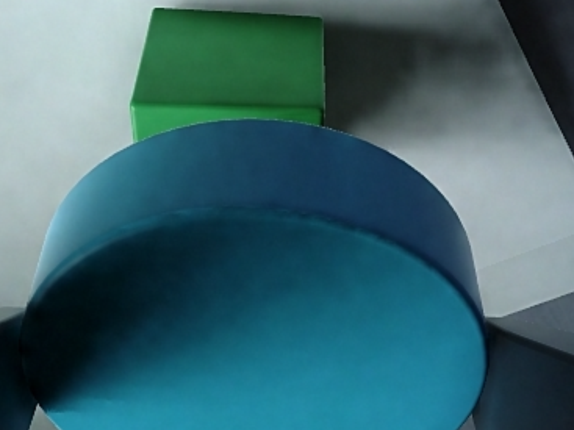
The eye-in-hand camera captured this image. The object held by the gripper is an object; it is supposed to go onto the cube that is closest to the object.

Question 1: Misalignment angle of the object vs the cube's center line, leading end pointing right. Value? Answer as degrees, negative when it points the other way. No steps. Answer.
-1

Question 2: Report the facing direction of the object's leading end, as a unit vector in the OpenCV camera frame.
[0.02, -0.69, 0.72]

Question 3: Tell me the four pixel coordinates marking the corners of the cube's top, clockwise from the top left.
(126, 102), (327, 109), (316, 251), (142, 245)

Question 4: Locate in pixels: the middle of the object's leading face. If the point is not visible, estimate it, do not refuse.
(258, 285)

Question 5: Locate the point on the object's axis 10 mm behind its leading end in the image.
(255, 350)

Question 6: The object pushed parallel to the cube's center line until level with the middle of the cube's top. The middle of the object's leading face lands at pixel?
(265, 154)

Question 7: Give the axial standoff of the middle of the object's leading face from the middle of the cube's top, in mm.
25 mm

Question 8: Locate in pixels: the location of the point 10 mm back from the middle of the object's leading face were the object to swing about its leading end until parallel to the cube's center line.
(254, 349)

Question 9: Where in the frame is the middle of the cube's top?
(228, 182)

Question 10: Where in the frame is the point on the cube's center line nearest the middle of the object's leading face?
(215, 312)

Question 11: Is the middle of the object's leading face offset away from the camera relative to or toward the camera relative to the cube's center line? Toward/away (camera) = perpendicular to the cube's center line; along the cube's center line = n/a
Toward

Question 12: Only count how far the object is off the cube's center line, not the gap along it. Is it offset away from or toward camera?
Toward

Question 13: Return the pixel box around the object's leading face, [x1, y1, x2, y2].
[44, 116, 472, 408]

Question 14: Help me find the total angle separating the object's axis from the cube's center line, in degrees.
1°
